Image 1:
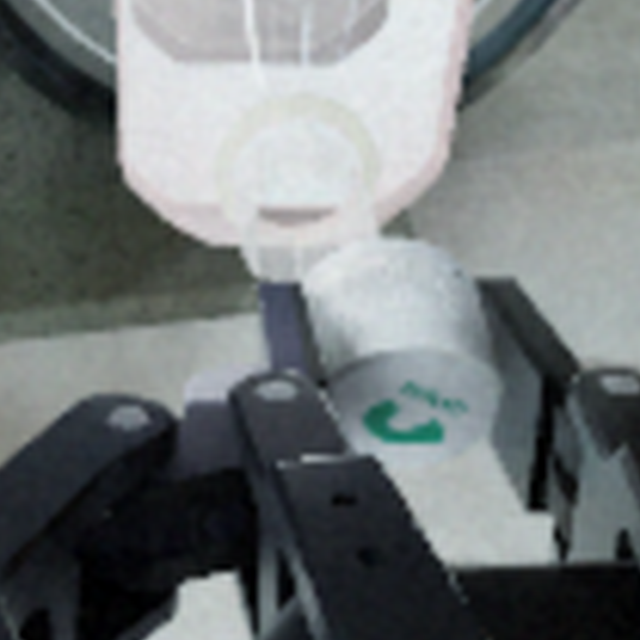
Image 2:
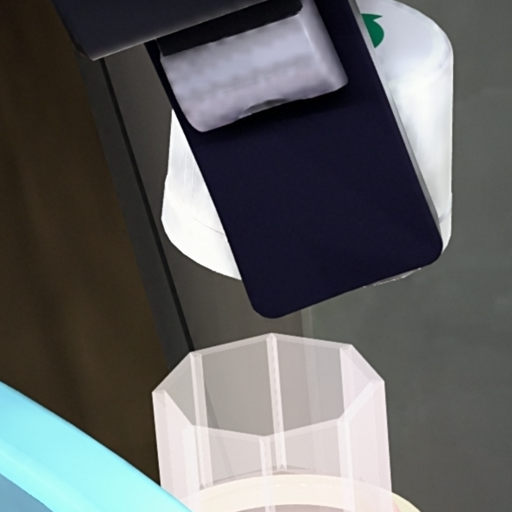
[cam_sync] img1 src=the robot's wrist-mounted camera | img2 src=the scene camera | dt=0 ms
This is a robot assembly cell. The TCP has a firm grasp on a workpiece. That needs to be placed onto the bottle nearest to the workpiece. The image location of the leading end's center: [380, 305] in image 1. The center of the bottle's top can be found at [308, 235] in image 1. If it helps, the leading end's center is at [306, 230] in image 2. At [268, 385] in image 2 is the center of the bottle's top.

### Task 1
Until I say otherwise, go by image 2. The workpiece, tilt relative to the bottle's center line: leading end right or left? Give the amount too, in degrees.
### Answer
left, 6.3 degrees
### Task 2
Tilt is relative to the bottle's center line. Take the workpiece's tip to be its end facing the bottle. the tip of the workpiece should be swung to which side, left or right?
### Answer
right
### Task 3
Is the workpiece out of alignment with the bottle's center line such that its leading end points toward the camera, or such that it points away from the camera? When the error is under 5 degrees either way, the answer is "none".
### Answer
none
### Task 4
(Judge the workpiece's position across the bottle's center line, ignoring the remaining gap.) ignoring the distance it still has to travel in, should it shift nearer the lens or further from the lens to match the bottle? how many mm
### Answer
nearer the lens, 11.3 mm
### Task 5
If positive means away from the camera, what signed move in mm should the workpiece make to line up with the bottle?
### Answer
-11.3 mm
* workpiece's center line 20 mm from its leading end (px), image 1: [398, 398]
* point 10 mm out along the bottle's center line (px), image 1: [313, 269]
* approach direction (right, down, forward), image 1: [0.00, -0.58, 0.81]
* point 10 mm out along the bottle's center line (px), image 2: [261, 305]
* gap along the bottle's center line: 13.1 mm
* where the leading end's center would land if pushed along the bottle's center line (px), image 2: [314, 334]
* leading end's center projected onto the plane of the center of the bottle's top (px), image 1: [369, 260]
